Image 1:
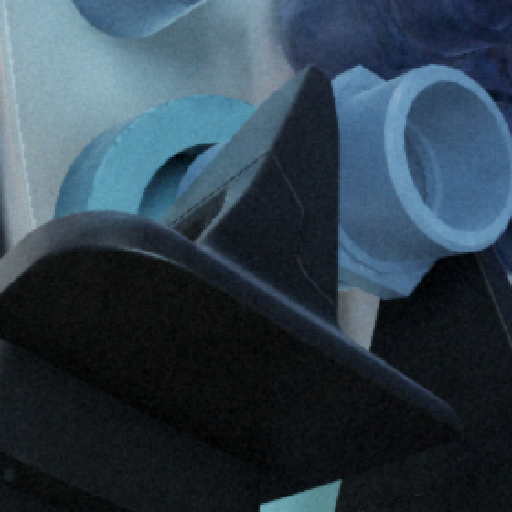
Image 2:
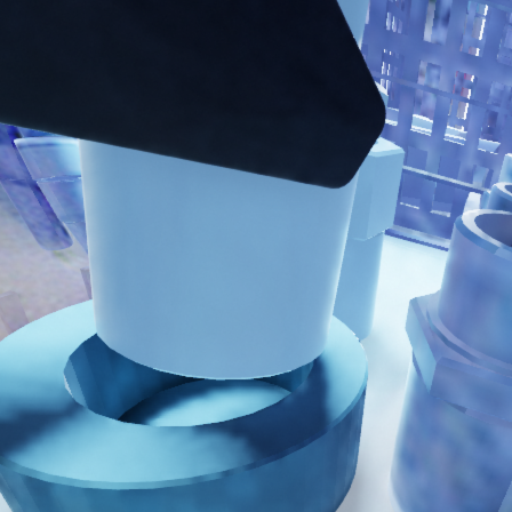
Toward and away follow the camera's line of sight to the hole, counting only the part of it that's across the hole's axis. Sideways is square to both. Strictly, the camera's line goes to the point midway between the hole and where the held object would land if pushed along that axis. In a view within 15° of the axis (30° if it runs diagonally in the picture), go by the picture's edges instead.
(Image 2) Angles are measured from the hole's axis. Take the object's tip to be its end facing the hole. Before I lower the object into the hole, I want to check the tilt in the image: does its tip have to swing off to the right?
Yes
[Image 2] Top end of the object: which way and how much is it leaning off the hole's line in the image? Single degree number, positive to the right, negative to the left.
7.5°
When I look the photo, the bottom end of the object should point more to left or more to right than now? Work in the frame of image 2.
right
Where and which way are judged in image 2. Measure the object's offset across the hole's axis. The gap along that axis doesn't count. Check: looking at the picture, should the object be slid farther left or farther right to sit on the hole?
Farther left
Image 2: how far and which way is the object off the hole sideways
3.3 mm right
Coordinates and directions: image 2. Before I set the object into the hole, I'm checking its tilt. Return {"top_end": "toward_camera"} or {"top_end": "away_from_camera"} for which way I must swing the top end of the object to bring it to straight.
{"top_end": "toward_camera"}
